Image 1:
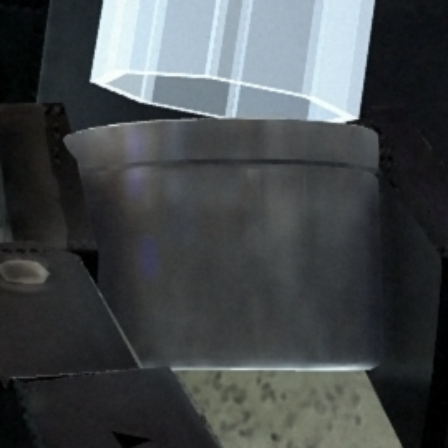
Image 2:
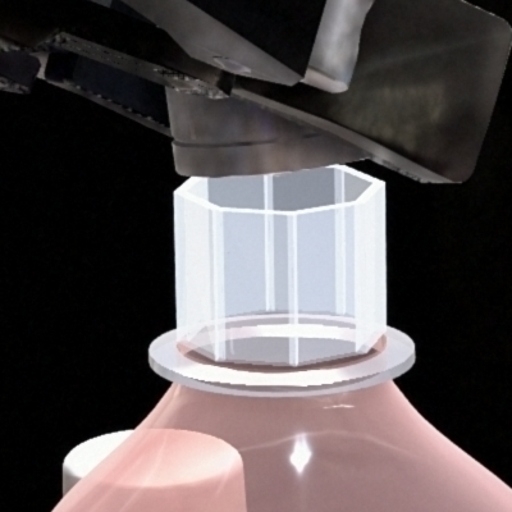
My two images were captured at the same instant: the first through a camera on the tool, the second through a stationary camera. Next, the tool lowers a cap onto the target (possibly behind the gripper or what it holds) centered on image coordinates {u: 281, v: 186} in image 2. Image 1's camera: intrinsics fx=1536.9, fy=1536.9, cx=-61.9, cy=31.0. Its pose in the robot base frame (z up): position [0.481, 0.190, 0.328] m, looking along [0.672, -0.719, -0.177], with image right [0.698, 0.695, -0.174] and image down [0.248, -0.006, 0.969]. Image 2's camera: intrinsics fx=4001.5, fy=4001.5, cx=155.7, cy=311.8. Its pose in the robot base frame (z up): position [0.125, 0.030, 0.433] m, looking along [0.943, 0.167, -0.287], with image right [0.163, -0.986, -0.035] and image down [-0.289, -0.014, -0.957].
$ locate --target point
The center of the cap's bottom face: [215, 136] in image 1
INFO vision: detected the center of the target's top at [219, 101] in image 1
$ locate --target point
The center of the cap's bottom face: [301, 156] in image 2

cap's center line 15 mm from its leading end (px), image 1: [221, 284]
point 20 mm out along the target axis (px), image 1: [190, 300]
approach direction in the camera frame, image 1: [0.17, -0.97, 0.18]
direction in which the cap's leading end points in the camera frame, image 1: [0.00, -0.98, 0.22]
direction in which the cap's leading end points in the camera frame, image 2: [0.17, 0.97, 0.16]
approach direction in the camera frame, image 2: [0.04, 0.96, 0.29]
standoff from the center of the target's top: 3 mm
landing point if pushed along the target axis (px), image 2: [302, 179]
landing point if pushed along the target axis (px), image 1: [219, 107]
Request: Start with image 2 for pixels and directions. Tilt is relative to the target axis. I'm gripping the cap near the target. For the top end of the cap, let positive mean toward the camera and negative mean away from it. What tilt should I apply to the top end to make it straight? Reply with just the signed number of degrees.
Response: 7
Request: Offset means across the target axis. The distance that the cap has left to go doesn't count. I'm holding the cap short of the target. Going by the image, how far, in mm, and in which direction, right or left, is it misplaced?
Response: 3 mm, right
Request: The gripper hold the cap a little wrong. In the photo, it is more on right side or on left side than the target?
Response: Right side
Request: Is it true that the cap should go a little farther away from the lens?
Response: No
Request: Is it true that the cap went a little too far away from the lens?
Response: Yes
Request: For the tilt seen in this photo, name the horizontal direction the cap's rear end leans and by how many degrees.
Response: Left, 8°
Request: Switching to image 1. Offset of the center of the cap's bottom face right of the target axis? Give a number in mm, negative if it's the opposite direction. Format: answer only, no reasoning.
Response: 0
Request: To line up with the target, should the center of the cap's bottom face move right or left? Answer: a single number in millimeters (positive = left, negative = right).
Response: 0
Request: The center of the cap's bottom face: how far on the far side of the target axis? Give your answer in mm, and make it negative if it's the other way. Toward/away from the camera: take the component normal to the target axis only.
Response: 4
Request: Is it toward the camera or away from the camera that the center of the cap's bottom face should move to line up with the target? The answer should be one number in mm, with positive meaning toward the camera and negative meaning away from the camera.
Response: 4
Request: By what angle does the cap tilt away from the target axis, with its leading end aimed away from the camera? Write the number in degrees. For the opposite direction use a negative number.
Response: 1
